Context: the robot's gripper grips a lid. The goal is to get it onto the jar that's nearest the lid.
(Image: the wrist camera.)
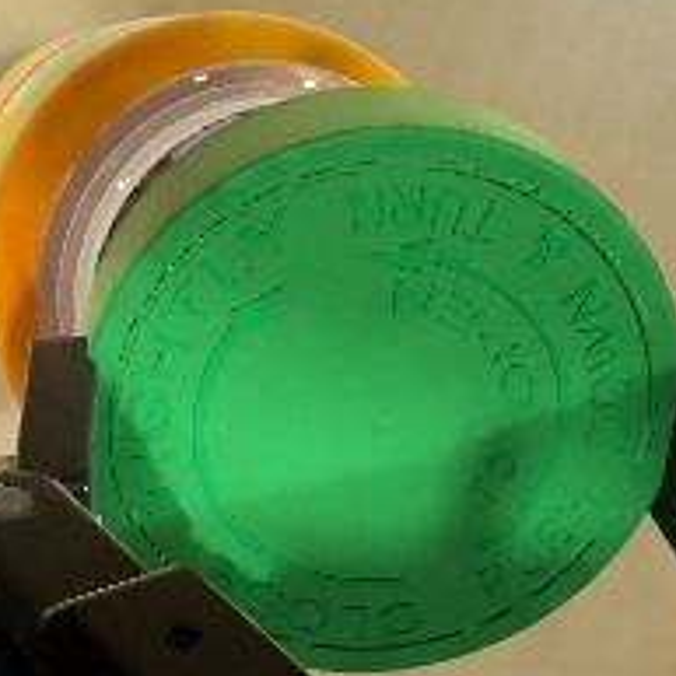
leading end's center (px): (356, 362)
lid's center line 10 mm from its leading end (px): (369, 395)
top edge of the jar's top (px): (302, 101)
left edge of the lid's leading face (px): (80, 357)
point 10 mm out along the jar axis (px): (314, 330)
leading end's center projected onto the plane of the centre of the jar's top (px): (296, 317)
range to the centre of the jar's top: 20.4 cm
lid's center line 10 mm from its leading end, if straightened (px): (381, 380)
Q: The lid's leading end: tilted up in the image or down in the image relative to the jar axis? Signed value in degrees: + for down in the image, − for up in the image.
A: -10
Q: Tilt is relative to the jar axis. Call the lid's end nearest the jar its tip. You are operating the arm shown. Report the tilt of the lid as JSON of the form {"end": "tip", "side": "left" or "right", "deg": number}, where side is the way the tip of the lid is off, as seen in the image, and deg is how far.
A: {"end": "tip", "side": "right", "deg": 7}
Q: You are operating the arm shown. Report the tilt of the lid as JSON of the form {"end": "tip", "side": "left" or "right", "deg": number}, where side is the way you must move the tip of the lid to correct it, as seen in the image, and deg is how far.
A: {"end": "tip", "side": "left", "deg": 7}
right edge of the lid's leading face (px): (629, 367)
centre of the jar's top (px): (296, 316)
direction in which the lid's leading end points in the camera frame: [-0.02, -0.42, 0.91]
